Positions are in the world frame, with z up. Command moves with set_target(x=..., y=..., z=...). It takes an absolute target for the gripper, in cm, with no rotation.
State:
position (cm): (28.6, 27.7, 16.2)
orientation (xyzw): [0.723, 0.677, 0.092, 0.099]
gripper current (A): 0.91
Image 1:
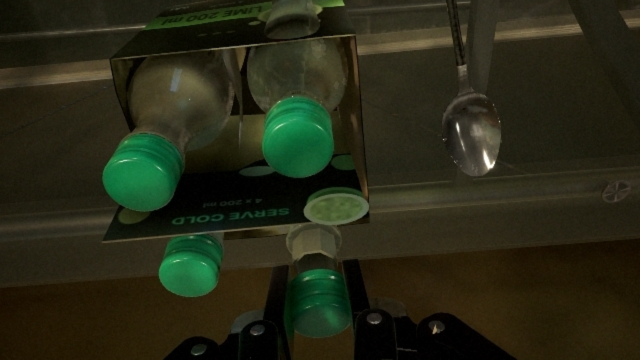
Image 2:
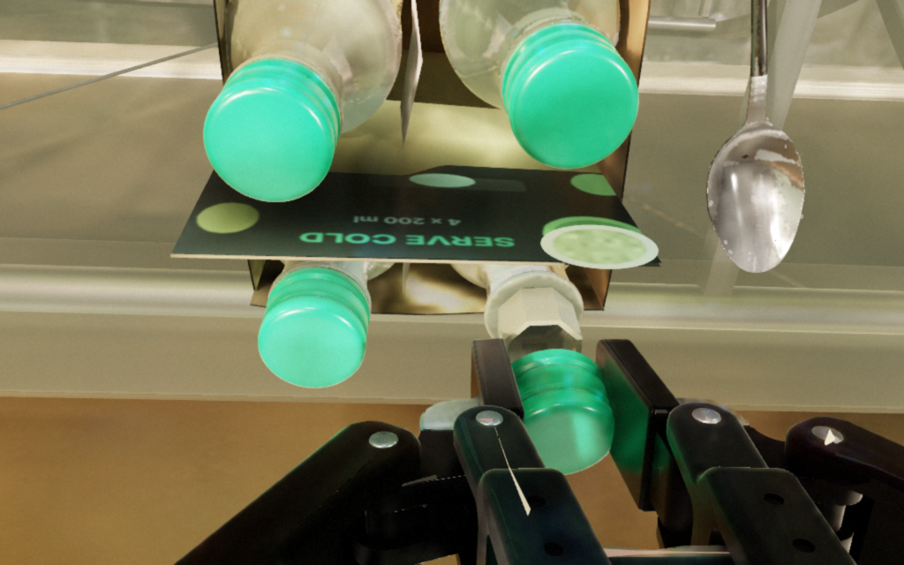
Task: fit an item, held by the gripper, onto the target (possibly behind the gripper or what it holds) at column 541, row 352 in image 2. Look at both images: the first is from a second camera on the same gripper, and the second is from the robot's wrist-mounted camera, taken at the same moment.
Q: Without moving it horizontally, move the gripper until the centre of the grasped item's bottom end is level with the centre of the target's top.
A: set_target(x=28.6, y=27.7, z=15.4)

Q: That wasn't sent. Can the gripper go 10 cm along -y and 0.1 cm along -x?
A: set_target(x=28.5, y=17.7, z=16.2)
